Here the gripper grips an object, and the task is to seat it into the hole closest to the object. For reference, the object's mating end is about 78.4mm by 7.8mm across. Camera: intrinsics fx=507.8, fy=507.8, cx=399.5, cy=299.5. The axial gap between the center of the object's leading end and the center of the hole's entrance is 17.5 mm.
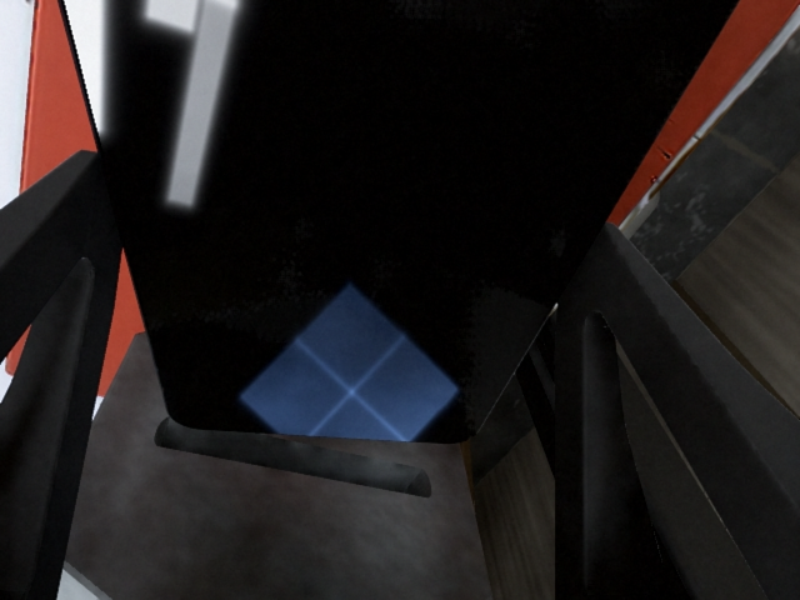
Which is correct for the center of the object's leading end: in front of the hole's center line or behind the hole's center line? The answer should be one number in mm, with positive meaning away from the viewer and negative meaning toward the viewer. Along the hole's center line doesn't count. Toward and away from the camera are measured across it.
-1.8

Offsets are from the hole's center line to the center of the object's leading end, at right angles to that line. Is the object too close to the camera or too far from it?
Too close

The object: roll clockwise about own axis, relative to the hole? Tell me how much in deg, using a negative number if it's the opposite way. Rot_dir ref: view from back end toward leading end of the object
-0.2

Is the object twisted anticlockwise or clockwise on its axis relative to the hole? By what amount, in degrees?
0.2° anticlockwise

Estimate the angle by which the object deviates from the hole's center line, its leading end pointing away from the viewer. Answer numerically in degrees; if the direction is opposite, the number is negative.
+14.9

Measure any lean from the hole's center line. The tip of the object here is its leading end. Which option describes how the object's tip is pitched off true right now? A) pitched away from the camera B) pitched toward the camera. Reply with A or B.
A

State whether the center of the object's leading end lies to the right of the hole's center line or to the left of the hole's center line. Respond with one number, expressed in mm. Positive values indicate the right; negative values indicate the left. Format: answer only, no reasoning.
+0.9

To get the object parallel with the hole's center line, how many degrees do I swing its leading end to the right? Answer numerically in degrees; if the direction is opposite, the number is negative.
-10.3

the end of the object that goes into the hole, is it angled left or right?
right

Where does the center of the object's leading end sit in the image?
x=328, y=427

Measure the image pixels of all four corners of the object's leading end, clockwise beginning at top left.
x=189, y=406, x=457, y=423, x=460, y=447, x=182, y=431

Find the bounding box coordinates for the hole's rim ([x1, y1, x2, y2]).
[151, 413, 433, 499]

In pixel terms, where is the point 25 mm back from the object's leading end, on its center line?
x=338, y=372

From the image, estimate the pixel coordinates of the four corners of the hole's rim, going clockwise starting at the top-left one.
x=162, y=413, x=428, y=469, x=433, y=499, x=151, y=445

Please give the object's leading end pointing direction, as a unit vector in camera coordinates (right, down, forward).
[-0.19, 0.68, 0.71]

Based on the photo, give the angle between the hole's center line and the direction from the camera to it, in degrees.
38.7

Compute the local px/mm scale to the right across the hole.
3.5

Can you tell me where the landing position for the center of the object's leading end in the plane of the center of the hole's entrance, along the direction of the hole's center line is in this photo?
x=306, y=465

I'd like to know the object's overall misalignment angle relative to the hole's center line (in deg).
18.0
